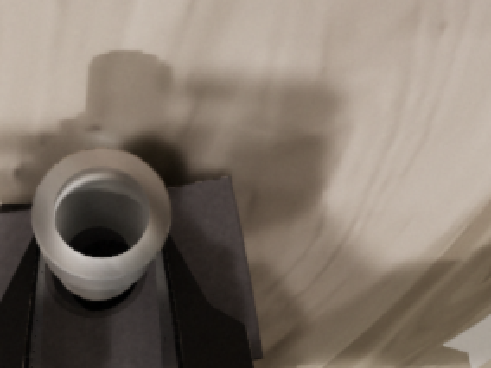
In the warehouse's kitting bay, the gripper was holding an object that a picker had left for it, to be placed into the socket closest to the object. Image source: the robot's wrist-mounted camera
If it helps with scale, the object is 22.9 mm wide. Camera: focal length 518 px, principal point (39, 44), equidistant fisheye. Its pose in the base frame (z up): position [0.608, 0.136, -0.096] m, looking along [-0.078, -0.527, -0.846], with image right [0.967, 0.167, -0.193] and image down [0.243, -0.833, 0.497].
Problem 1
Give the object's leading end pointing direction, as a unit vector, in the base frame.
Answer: [0.16, -0.89, -0.43]

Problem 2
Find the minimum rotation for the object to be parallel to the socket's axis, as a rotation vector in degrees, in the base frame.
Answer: [4, -3, 7]

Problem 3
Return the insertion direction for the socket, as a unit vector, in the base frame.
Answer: [0.29, -0.82, -0.48]

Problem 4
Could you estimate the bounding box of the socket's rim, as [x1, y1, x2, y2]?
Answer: [50, 224, 140, 311]

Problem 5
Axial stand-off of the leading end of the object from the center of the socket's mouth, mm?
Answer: Unclear when looking along the axis: roughly 4 to 19 mm. A look from the side would help.

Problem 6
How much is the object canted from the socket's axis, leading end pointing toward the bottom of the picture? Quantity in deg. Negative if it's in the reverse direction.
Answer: 2.2

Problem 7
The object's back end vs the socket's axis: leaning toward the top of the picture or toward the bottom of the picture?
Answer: Up

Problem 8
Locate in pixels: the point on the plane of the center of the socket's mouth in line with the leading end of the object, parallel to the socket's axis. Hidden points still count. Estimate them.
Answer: (105, 266)

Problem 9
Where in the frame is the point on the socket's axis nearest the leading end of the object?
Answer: (86, 259)

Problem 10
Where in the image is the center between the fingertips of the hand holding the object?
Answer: (99, 211)

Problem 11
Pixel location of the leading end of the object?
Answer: (97, 258)

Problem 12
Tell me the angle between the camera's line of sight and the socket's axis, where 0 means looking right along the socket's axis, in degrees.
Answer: 10.8

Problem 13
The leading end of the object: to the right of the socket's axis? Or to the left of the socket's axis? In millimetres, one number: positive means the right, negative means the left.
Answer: 3

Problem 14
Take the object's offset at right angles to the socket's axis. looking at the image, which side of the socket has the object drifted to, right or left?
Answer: right

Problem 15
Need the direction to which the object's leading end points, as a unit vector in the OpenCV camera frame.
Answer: [0.09, 0.56, 0.82]

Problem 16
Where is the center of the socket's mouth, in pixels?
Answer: (95, 267)

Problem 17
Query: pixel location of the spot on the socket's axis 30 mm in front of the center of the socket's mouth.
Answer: (75, 250)

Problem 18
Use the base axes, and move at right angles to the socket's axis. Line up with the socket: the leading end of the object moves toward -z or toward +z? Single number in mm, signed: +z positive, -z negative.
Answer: 0

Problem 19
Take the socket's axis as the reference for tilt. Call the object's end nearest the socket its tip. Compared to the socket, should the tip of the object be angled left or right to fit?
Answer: Right.

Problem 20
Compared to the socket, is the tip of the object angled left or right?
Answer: Left.

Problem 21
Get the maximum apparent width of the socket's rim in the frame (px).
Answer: 90

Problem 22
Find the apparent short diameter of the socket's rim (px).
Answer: 85
